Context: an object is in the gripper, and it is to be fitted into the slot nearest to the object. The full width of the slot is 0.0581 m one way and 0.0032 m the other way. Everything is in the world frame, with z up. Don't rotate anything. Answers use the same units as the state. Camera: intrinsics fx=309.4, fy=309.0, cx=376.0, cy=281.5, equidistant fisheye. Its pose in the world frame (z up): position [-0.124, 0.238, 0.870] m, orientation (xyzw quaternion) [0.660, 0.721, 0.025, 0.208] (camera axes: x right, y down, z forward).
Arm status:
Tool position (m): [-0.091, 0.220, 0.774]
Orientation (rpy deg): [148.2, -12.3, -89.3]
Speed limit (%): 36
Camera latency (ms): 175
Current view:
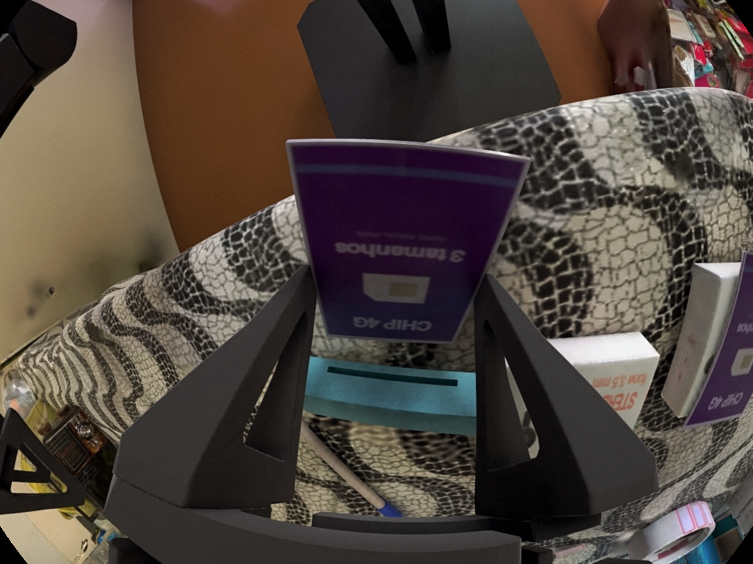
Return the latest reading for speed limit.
36%
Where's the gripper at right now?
[-0.091, 0.220, 0.774]
